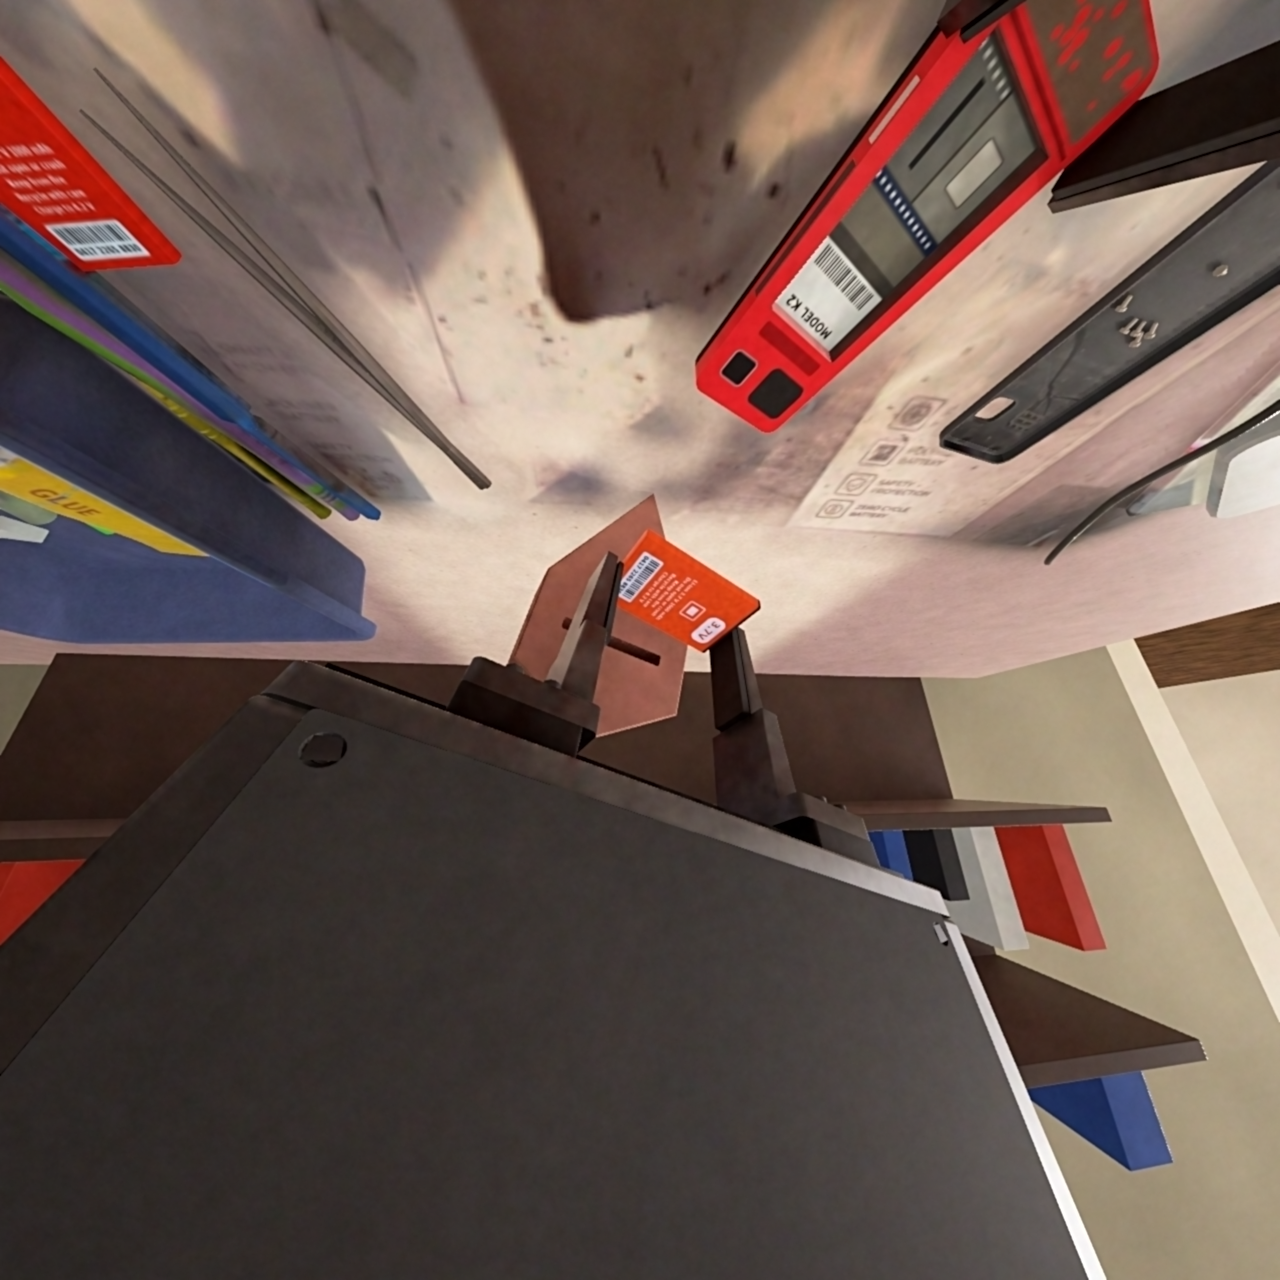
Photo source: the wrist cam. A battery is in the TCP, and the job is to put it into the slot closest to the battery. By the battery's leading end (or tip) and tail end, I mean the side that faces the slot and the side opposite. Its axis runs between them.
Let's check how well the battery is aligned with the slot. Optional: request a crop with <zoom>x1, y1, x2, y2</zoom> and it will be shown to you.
<zoom>490, 520, 720, 750</zoom>
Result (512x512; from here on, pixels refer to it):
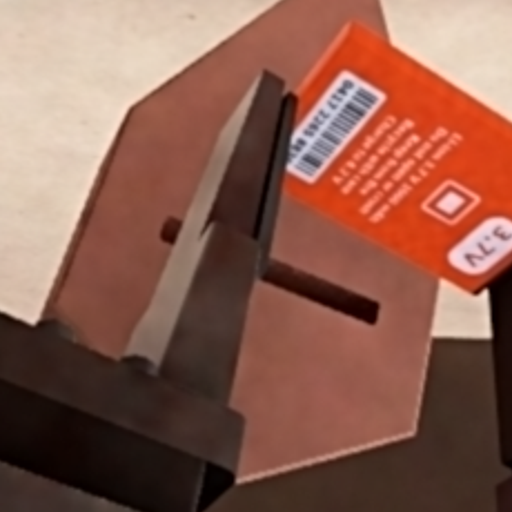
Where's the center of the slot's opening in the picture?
(275,272)
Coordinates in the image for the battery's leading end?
(367,229)
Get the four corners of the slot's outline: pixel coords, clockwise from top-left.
(166,214), (380,302), (375,327), (157,239)
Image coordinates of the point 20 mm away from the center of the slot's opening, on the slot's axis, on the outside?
(313,241)
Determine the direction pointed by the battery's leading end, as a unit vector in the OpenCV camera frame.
[-0.53, 0.52, 0.67]
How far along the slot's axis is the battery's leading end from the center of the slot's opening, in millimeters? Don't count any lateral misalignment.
33.6 mm
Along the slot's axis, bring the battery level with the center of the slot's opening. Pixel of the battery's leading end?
(294,282)
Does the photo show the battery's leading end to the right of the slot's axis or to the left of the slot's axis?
right
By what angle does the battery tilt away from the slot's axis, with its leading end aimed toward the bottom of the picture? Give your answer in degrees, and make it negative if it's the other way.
15
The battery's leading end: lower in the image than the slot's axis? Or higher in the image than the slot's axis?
lower
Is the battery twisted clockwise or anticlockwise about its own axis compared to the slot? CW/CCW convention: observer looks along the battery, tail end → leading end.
clockwise
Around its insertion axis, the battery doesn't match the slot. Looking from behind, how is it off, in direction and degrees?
Clockwise by 4°
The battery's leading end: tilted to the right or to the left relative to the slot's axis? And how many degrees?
left, 7°
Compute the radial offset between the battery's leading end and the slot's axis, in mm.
4.9 mm
